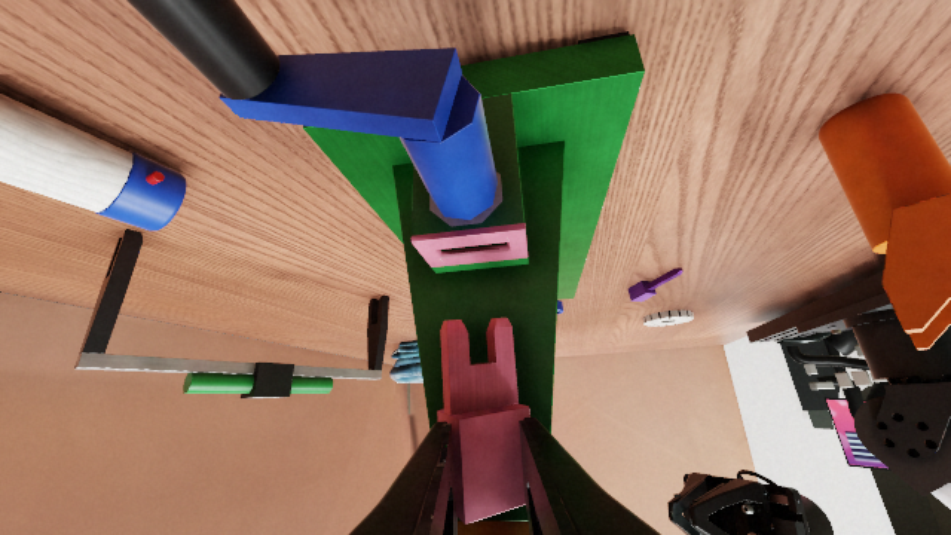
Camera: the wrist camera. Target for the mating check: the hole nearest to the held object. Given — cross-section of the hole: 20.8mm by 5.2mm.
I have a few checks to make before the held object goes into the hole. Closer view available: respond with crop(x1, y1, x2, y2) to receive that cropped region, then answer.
crop(220, 105, 650, 535)
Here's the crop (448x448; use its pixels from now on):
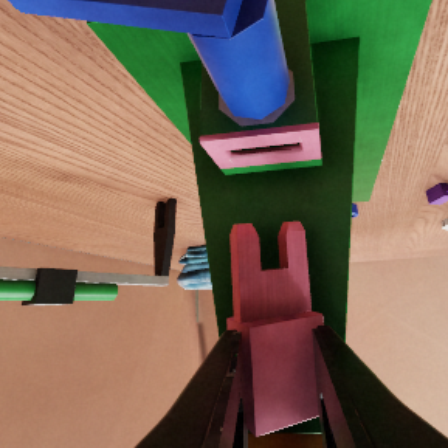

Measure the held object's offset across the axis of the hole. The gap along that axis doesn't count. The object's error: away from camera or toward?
Toward the camera.

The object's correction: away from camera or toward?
Away from the camera.

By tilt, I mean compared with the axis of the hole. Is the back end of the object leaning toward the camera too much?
No

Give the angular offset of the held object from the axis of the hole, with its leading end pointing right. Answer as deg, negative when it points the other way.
-1

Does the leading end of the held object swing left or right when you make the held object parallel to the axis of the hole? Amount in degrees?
Right, 1 degree

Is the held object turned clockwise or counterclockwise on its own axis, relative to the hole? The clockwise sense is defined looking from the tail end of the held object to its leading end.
Clockwise

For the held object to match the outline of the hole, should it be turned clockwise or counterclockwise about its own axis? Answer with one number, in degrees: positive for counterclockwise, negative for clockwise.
36

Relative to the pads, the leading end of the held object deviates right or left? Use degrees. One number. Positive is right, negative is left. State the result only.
0

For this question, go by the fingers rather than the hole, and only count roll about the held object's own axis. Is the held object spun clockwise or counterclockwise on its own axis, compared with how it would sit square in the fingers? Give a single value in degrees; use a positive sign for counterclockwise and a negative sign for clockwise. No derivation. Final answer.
-28
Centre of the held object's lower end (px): (267, 222)
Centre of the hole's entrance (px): (264, 151)
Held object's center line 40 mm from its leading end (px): (279, 390)
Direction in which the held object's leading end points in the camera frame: [-0.07, -0.98, 0.19]
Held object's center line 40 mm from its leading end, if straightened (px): (275, 399)
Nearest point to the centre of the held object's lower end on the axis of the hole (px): (267, 224)
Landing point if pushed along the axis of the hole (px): (264, 148)
